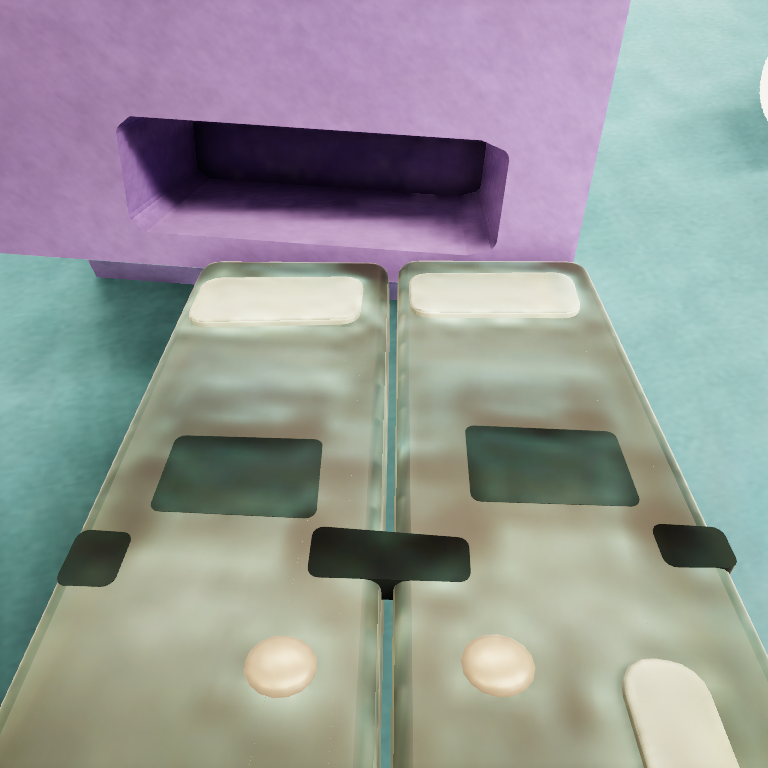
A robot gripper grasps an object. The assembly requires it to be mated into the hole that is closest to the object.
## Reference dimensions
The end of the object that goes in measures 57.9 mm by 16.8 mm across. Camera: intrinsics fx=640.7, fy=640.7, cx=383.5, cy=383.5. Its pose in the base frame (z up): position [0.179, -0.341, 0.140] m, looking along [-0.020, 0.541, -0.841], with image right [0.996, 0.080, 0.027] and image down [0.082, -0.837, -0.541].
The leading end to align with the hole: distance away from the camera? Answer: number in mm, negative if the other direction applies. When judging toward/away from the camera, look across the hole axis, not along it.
-11.2

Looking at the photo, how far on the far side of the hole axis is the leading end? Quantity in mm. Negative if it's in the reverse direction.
+11.2

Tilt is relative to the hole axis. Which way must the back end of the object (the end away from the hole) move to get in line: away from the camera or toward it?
Toward it

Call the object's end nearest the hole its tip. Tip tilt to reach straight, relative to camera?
7.3° away from the camera.

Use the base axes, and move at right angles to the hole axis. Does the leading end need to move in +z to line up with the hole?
yes

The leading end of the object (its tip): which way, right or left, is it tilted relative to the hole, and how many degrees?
Left, 4.4°

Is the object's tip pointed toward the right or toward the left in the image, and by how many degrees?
Toward the left, 4.4°

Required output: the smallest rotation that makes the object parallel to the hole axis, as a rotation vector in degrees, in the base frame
[-8, -1, -2]

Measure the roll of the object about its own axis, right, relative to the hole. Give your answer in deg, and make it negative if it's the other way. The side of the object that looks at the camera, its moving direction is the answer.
-3.5

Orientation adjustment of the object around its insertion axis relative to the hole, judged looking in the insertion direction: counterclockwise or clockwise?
clockwise

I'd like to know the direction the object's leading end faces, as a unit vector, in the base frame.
[-0.05, 0.95, -0.30]
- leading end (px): (392, 299)
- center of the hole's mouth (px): (311, 189)
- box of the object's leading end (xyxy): [207, 256, 580, 337]
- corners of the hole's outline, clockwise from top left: (113, 115), (512, 142), (494, 257), (131, 231)
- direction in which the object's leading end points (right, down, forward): [0.02, -0.64, 0.77]
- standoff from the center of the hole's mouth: 5.1 mm
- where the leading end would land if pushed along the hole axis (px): (394, 286)
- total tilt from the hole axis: 8.5°
